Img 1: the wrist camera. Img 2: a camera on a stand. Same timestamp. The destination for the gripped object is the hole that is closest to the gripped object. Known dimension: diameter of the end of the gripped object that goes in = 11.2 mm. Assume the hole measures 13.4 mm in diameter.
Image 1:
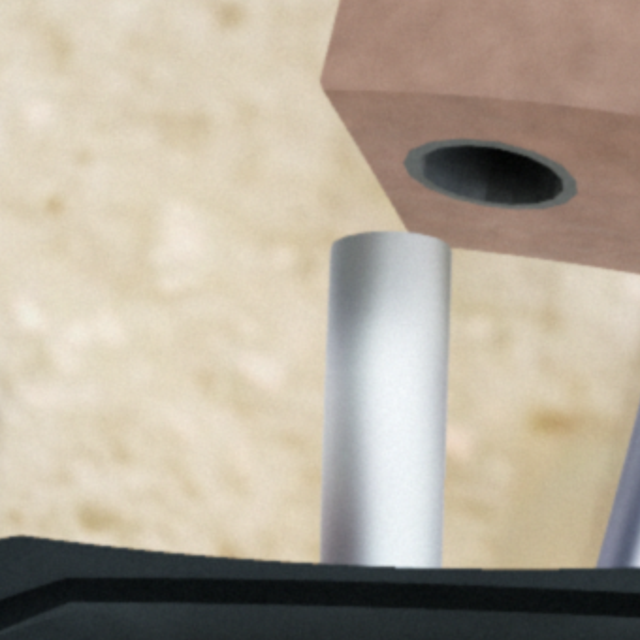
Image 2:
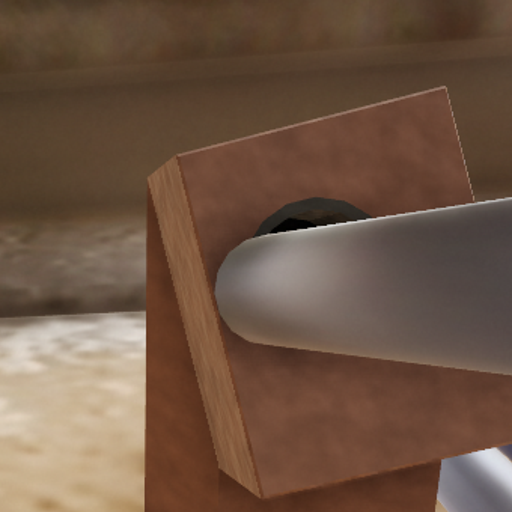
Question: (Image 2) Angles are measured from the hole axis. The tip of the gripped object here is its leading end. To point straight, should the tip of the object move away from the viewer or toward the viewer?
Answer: away

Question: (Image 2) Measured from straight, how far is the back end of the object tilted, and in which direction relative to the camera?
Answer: 7.7°, away from the camera

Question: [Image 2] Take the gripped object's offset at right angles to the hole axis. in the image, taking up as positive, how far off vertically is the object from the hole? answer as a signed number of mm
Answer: -1.7 mm

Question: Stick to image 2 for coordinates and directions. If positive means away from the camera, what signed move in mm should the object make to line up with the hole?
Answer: +8.0 mm
